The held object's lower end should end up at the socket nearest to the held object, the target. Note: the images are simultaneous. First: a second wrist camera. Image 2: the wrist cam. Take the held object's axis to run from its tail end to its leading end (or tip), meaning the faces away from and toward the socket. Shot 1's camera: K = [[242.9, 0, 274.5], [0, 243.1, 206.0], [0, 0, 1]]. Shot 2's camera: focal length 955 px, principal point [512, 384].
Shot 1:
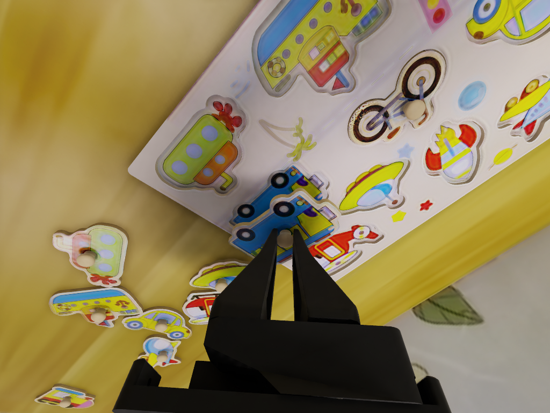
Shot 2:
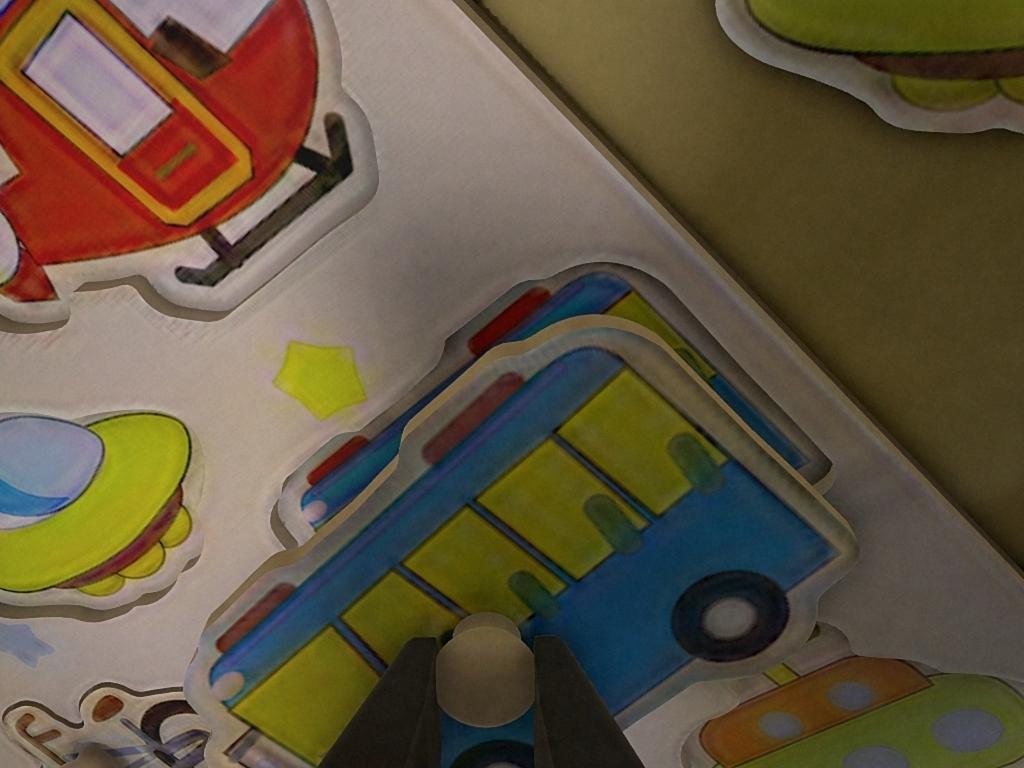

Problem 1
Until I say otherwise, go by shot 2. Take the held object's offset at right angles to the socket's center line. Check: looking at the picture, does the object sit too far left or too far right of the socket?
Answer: Too far right
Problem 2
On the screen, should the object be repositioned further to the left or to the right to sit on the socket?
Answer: It should be repositioned further to the left.
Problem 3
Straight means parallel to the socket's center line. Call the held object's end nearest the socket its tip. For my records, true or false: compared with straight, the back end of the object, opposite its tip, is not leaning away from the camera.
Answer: True
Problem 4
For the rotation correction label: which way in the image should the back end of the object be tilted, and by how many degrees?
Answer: Left, 8°
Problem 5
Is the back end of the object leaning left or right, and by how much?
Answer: Right, 8°
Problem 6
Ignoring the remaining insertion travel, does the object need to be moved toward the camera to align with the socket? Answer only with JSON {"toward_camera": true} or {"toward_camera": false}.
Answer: {"toward_camera": false}
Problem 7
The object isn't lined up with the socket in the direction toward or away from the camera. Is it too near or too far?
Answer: Too near
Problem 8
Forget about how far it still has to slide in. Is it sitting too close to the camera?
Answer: Yes
